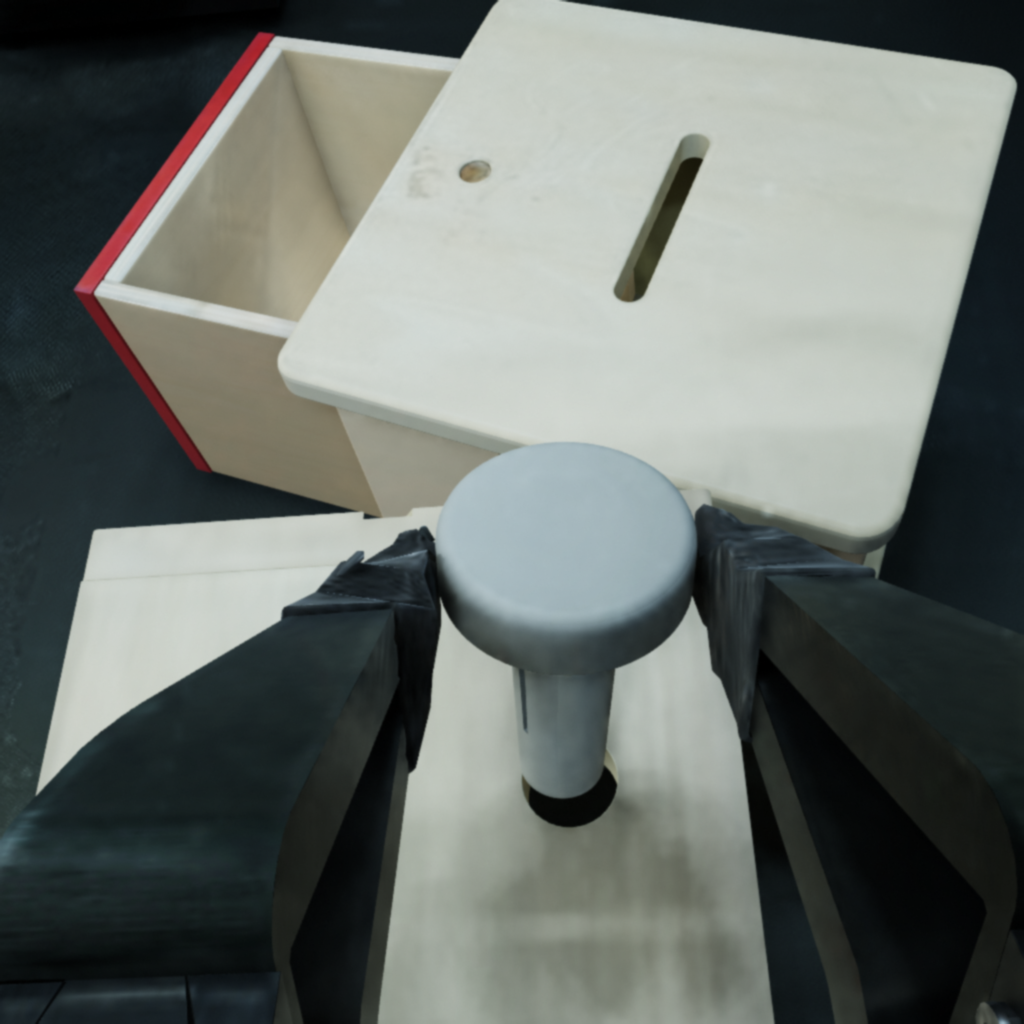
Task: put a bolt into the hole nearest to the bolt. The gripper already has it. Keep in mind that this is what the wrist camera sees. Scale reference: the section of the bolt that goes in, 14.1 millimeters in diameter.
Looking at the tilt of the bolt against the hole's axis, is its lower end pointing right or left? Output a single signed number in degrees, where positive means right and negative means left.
-8

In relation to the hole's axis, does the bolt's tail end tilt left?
no

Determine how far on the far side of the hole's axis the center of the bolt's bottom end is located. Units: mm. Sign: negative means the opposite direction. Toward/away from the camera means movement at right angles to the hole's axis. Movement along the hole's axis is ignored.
-0.2

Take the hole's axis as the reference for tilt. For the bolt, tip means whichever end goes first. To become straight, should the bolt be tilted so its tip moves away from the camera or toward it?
It should be tilted so its tip moves away from the camera.

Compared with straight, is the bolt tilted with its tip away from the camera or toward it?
It's tilted with its tip toward the camera.

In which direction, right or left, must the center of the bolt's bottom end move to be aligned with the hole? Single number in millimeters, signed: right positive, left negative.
0.6

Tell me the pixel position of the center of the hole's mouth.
(569, 778)

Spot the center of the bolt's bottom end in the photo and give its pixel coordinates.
(561, 762)

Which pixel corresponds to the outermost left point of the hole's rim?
(522, 789)

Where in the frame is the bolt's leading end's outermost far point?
(552, 727)

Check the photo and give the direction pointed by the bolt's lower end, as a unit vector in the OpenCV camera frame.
[0.02, 0.71, 0.71]

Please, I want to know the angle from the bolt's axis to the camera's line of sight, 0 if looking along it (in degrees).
32

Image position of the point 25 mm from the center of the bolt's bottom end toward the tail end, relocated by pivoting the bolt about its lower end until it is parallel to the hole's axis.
(548, 708)
